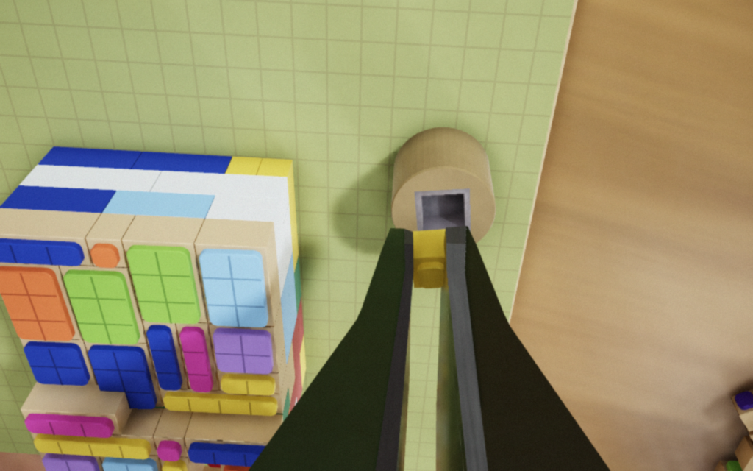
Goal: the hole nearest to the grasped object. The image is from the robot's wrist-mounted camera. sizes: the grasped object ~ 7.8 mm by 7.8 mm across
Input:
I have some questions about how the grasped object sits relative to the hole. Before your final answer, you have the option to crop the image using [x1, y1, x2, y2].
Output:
[330, 170, 530, 370]
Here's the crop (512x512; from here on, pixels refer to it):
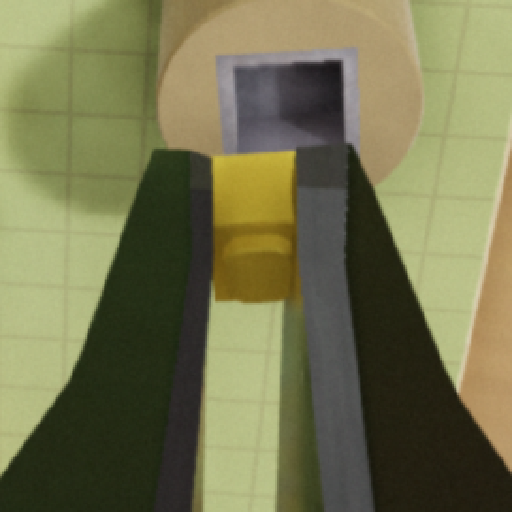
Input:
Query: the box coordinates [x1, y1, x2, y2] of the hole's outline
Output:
[230, 60, 346, 157]
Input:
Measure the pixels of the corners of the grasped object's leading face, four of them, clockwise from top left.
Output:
(207, 157), (301, 150), (307, 225), (215, 231)
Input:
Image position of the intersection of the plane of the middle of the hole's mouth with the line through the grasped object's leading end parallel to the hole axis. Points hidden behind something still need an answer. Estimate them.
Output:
(255, 77)
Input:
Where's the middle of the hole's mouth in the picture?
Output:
(289, 109)
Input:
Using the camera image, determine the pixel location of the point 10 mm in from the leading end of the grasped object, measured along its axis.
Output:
(259, 266)
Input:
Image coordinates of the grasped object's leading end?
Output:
(257, 191)
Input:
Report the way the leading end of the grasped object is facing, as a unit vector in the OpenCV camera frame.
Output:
[0.06, -0.58, 0.81]
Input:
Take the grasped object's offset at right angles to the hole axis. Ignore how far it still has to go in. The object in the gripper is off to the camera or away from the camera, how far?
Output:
To the camera, 3.7 mm.
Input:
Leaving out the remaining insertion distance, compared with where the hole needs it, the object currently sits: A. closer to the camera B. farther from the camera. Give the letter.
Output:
A
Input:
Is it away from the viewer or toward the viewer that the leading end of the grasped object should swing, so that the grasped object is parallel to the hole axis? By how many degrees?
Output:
Toward, 1°
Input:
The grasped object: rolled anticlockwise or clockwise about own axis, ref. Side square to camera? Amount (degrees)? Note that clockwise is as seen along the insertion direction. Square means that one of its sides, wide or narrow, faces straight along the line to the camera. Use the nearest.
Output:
Anticlockwise, 4°
